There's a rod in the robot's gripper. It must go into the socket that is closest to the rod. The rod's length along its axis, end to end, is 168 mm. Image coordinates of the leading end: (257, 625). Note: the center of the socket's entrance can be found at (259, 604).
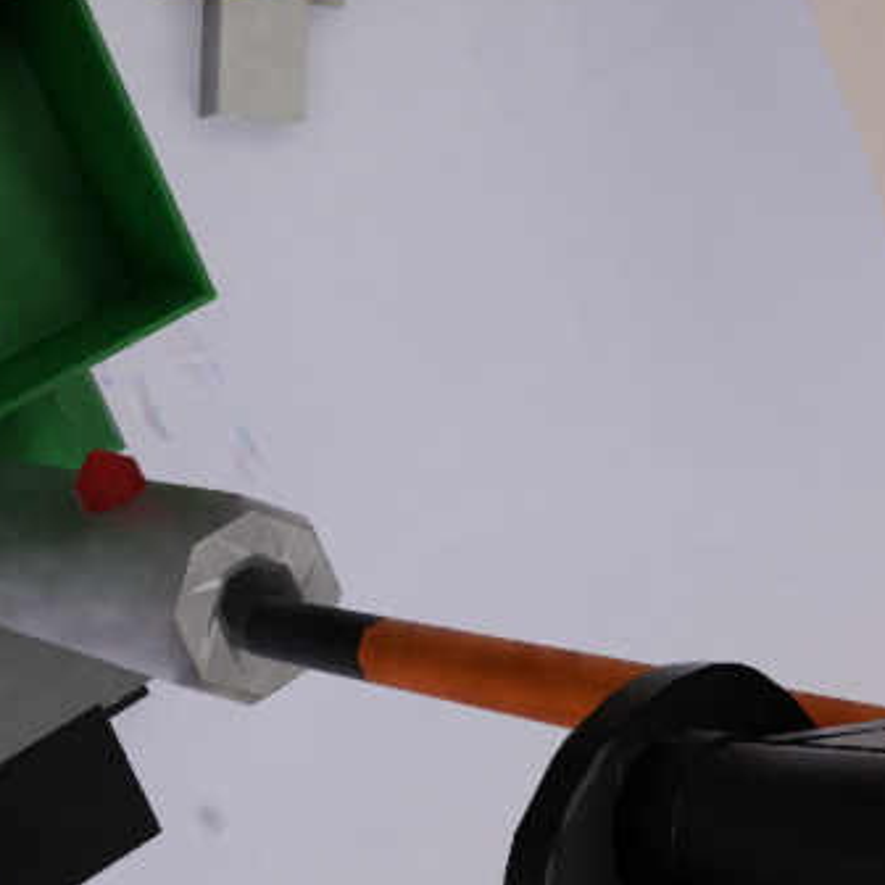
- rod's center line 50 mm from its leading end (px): (514, 678)
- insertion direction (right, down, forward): [-0.47, -0.07, 0.88]
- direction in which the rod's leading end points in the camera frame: [-0.50, -0.05, 0.87]
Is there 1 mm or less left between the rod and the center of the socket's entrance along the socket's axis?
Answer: no
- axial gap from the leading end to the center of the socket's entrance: 5.8 mm
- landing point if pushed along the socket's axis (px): (235, 619)
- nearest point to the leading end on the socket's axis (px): (282, 609)
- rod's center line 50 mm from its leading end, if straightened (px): (500, 688)
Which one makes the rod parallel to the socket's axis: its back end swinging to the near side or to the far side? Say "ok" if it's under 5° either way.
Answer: ok
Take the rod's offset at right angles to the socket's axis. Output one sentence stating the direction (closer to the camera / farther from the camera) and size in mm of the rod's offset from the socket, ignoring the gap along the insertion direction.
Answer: The rod is 2.7 mm closer to the camera.
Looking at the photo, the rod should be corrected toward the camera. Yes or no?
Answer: No
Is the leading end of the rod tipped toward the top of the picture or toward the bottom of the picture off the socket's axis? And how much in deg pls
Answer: down, 1.5°
